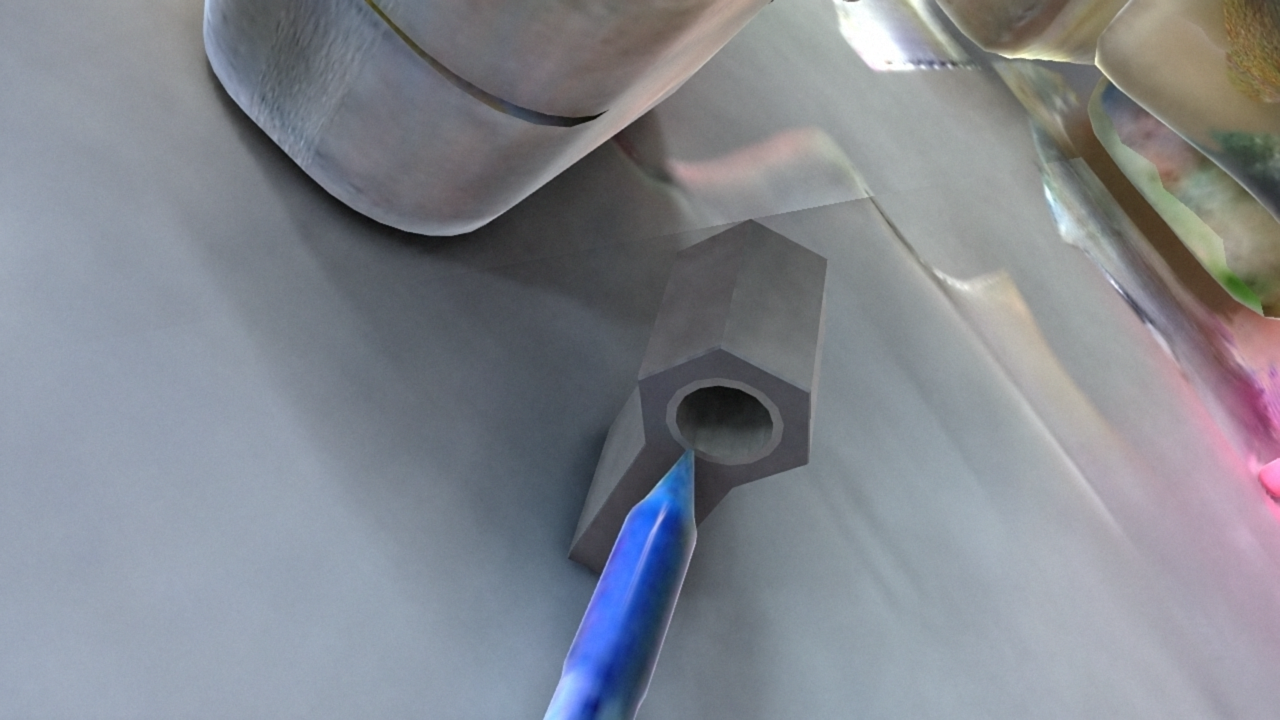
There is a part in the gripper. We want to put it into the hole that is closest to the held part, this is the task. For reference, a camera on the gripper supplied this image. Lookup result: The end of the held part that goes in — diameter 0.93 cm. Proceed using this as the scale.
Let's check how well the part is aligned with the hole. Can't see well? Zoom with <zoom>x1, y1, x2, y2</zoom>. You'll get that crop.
<zoom>470, 200, 870, 600</zoom>
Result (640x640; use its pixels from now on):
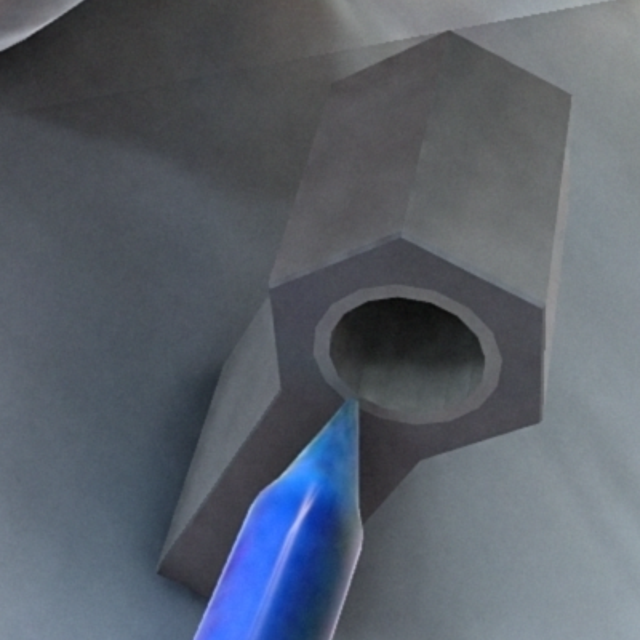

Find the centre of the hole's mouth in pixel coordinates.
[406, 356]

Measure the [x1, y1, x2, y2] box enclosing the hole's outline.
[328, 296, 485, 413]

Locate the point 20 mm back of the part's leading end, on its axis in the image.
[301, 544]

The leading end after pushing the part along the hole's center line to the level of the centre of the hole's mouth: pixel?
[354, 394]

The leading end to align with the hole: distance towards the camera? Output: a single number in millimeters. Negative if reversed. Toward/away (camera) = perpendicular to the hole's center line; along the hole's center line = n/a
6.0

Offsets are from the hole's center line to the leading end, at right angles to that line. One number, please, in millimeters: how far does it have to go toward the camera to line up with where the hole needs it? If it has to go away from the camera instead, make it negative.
+6.0 mm

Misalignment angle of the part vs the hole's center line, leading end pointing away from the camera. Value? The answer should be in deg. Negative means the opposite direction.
10

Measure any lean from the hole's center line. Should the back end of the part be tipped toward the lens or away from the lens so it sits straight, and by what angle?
Away from the lens, 10°

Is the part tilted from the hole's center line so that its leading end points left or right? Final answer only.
Right

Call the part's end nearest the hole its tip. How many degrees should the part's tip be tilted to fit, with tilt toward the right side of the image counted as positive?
-4°
